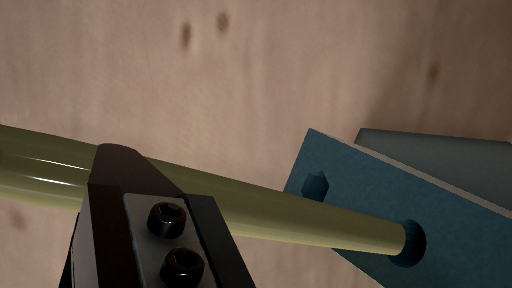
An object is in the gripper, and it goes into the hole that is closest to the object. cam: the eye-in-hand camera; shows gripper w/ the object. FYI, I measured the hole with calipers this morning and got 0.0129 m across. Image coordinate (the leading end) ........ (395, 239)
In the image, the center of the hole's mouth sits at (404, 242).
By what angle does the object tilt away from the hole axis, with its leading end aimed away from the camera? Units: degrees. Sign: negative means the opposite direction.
-19.3

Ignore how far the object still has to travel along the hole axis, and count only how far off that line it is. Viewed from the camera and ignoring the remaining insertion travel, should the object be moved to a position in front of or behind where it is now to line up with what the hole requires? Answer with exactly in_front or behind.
in_front

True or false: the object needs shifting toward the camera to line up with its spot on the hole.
True

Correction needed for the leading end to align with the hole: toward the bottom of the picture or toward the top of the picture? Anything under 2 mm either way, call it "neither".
neither

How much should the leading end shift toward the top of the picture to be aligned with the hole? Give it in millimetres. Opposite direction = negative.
-0.5
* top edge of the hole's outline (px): (408, 218)
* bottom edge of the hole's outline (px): (400, 267)
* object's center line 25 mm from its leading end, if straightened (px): (332, 226)
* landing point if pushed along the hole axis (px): (398, 239)
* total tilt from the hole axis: 19.3°
